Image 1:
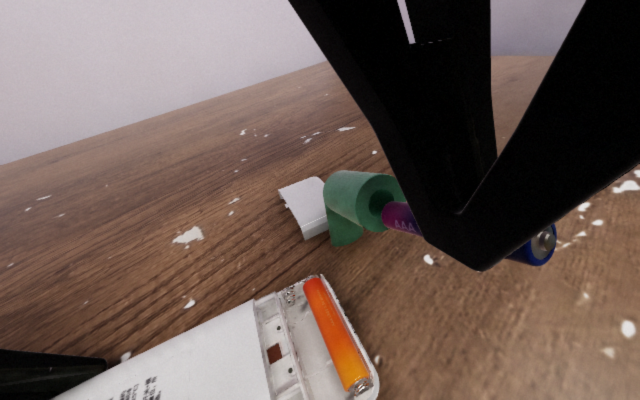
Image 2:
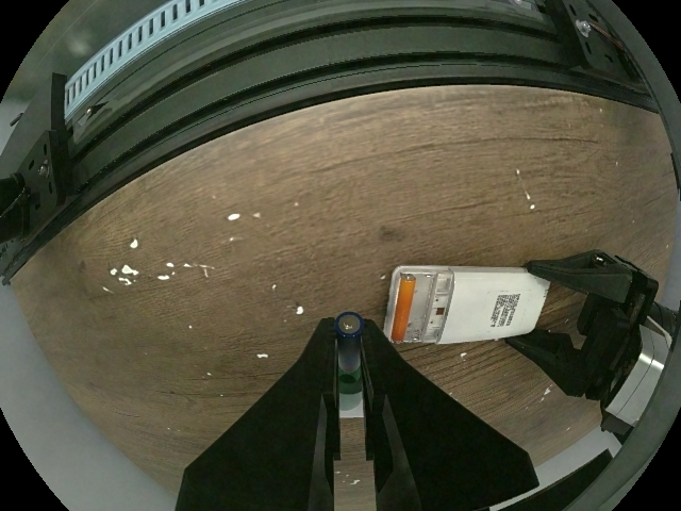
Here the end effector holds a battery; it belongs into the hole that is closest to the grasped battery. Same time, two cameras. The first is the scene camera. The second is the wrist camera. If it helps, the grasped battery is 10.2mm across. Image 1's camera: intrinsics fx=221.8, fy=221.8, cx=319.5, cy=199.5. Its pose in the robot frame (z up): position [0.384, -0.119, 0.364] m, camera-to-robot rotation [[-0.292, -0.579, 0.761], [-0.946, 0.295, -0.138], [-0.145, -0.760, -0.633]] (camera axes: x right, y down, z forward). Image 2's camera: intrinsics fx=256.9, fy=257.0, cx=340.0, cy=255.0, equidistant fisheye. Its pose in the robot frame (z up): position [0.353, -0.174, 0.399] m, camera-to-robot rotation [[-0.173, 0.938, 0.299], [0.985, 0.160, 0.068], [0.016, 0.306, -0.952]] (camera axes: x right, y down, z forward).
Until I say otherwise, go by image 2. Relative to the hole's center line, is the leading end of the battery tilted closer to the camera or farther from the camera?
Farther
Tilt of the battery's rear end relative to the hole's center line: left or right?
Left
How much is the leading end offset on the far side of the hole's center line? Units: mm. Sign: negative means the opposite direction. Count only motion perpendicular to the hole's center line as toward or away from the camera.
3
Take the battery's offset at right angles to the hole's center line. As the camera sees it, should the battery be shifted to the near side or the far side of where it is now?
the near side
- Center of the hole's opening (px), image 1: (381, 203)
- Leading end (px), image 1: (391, 214)
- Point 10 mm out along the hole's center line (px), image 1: (398, 209)
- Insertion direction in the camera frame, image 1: [-0.31, -0.16, 0.94]
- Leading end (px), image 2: (349, 362)
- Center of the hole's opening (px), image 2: (348, 373)
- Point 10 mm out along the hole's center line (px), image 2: (349, 365)
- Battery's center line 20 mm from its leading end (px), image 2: (349, 348)
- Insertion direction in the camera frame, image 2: [-0.04, 0.73, 0.68]
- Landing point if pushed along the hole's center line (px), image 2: (348, 367)
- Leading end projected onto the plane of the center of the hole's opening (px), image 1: (383, 211)
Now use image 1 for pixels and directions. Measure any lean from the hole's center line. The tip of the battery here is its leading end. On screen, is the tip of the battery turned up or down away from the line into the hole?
down
